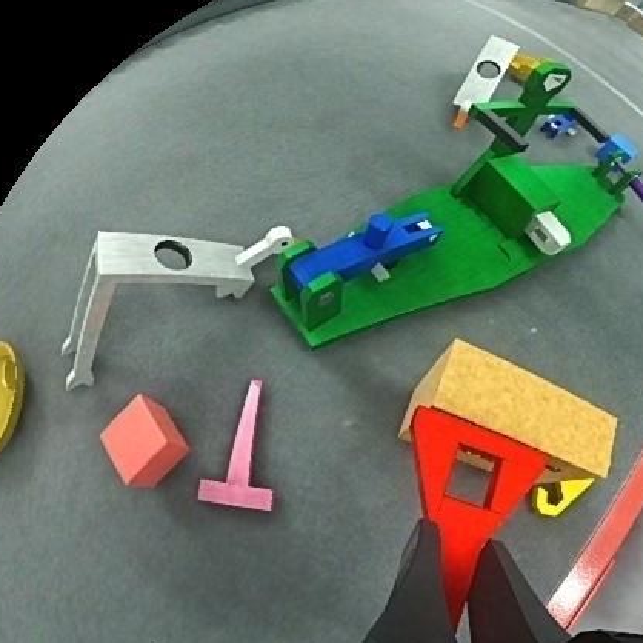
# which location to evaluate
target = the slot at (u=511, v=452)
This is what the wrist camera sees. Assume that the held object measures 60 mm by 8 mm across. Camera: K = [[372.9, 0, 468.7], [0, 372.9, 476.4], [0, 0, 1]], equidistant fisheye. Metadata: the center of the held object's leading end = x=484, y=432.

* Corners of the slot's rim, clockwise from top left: x=453, y=432, x=459, y=428, x=564, y=471, x=554, y=472
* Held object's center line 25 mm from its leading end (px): x=467, y=489
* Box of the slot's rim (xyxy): [453, 428, 564, 472]
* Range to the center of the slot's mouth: 18.8 cm
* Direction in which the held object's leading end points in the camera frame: [0.27, -0.95, 0.16]
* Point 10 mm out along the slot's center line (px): x=506, y=470
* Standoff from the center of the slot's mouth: 3.4 mm
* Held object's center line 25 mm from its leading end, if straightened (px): x=467, y=489
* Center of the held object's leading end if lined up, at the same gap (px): x=509, y=458
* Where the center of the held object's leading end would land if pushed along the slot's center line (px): x=486, y=424
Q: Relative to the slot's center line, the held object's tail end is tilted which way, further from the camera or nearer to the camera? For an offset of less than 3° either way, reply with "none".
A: none
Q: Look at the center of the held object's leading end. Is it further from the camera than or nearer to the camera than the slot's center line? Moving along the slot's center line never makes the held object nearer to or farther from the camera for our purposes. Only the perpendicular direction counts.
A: Nearer
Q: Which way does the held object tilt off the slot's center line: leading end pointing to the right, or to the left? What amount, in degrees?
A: 0°
